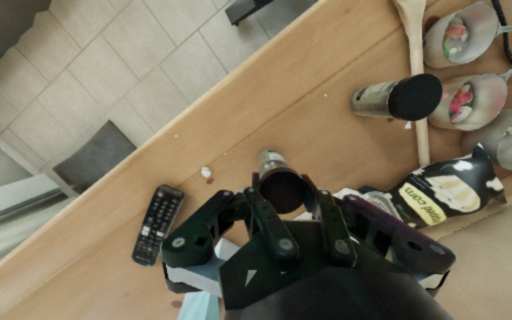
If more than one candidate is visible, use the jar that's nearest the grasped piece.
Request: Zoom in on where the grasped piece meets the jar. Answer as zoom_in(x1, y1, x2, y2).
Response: zoom_in(230, 120, 330, 220)
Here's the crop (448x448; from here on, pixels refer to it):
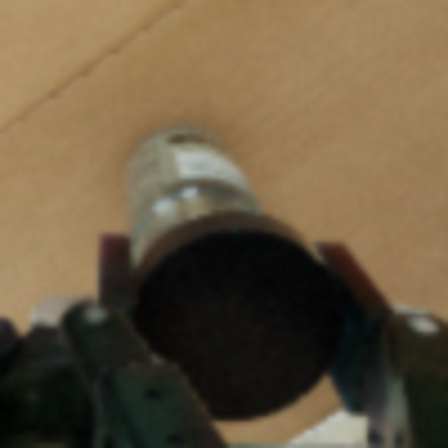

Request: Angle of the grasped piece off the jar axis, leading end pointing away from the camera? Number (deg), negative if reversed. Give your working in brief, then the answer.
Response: If it were straight, the grasped piece would be seen about 29° from end-on
It's seen about 29° from end-on
Its back end leans 29 - 29 = 0°
Answer: 0

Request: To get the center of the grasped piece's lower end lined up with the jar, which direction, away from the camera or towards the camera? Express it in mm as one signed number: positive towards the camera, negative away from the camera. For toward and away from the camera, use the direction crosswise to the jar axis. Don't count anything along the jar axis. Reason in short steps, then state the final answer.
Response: Leading end at (228, 306), jar at (208, 278)
Gap along the axis ≈ 26.8 mm
Pushed straight on, it lands at (211, 255)
Its miss has a component of 21.8 px towards the camera
Scale that way ≈ 3.7 px/mm
Offset = 21.8 / 3.7 = 5.9 mm
Answer: -5.9

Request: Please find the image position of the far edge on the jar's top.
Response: (227, 340)

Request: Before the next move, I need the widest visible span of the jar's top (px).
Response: 144

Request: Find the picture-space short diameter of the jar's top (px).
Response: 130

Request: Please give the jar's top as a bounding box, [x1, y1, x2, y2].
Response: [136, 211, 279, 343]

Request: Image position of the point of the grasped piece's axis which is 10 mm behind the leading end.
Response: (236, 329)

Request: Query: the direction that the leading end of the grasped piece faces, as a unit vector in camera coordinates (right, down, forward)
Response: [-0.01, -0.31, 0.95]

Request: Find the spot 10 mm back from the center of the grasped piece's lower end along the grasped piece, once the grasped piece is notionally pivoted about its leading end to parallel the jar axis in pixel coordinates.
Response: (235, 329)
